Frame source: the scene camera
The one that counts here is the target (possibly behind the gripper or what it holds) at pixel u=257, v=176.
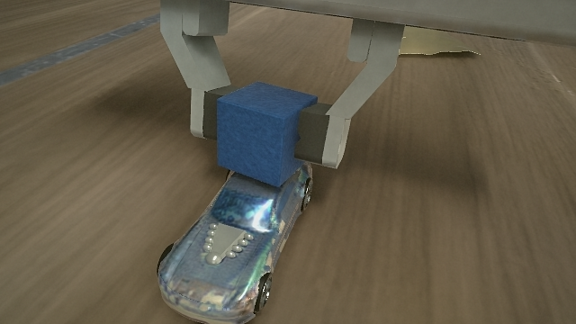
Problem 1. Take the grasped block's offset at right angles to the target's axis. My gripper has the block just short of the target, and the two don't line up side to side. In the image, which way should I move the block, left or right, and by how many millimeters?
Left, 3 mm
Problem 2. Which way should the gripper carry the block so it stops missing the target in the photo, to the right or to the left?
It should carry it to the left.
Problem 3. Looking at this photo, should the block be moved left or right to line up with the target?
It should be moved left.
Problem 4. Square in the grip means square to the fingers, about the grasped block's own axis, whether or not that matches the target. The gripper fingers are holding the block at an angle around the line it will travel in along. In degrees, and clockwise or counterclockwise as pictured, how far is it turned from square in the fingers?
10 degrees, clockwise
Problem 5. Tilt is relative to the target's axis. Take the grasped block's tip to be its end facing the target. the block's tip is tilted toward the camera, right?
yes
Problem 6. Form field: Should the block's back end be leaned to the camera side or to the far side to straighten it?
The back end should be leaned 5° to the camera side.
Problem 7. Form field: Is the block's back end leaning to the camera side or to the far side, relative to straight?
The back end leans 5° to the far side.
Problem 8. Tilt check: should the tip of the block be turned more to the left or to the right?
right
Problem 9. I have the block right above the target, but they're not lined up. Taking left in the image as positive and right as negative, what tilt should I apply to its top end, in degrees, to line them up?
2°
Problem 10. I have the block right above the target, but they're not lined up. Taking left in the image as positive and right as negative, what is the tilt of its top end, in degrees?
-2°
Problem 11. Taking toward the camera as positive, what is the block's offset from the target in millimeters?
-6 mm
